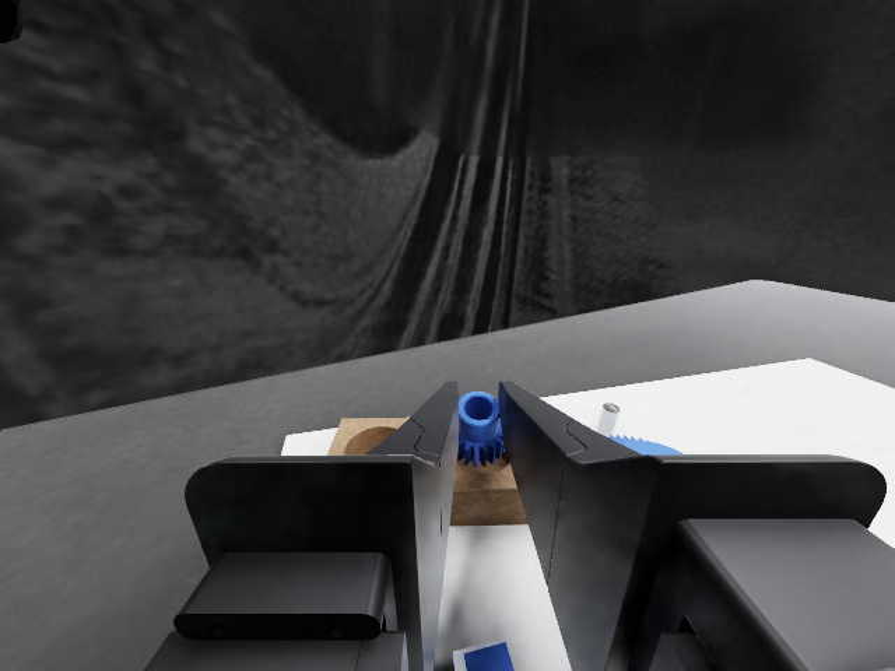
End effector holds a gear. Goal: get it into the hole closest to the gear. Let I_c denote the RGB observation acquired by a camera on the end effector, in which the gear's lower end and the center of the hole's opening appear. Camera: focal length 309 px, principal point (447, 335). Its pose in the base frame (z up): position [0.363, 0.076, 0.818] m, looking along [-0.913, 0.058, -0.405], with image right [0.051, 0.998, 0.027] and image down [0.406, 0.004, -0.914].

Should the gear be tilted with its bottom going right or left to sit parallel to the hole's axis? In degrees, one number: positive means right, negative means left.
0
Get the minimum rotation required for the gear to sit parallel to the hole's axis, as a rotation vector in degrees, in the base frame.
[-3, -15, 0]
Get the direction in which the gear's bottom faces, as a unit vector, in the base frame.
[-0.25, 0.05, -0.97]
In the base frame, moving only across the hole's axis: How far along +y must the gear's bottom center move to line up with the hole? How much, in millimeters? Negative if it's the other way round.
2
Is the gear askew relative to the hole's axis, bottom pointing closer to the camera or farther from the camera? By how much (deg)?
farther, 15°
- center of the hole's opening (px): (480, 447)
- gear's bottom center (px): (476, 440)
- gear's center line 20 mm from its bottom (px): (478, 408)
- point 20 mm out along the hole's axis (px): (484, 406)
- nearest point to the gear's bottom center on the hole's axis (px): (481, 441)
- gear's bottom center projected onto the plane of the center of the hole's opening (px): (475, 446)
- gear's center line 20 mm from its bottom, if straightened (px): (479, 398)
